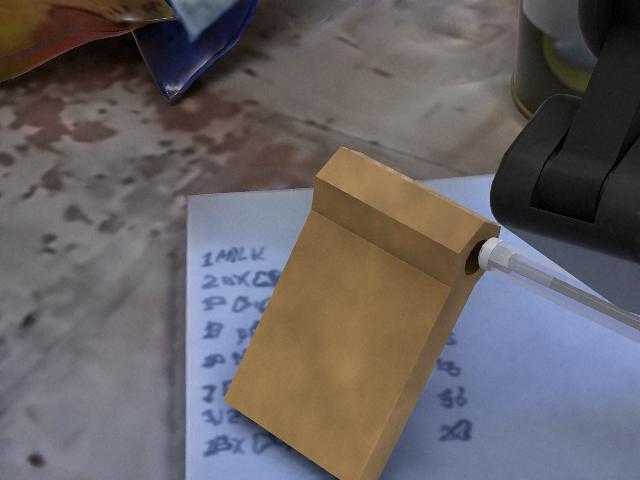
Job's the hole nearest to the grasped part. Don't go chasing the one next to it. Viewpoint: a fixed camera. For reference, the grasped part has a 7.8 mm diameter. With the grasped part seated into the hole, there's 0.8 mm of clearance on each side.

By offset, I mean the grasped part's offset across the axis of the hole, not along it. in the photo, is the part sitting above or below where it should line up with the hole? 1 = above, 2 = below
1
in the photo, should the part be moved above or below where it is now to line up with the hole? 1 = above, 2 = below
2
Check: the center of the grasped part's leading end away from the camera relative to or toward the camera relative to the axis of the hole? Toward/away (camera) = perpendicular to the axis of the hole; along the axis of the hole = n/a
toward
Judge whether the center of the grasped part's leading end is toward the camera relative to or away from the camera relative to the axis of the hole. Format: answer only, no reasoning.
toward
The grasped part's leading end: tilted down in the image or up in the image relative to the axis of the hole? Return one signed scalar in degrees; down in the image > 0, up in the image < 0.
2.8
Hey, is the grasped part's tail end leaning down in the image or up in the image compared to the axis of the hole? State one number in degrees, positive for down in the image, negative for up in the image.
-2.8
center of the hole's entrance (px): [476, 257]
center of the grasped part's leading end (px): [485, 251]
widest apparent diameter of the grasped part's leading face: 34 px
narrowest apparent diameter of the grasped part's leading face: 13 px
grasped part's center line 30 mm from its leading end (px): [599, 304]
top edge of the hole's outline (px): [486, 239]
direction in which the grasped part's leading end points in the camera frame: [-0.78, -0.39, 0.50]
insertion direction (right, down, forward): [-0.76, -0.43, 0.49]
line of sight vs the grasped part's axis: 66.5 degrees
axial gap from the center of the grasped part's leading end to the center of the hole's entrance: 2.6 mm
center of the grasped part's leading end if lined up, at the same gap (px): [485, 262]
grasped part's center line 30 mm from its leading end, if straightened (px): [596, 310]
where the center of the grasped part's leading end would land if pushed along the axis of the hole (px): [476, 246]
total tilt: 2.8 degrees
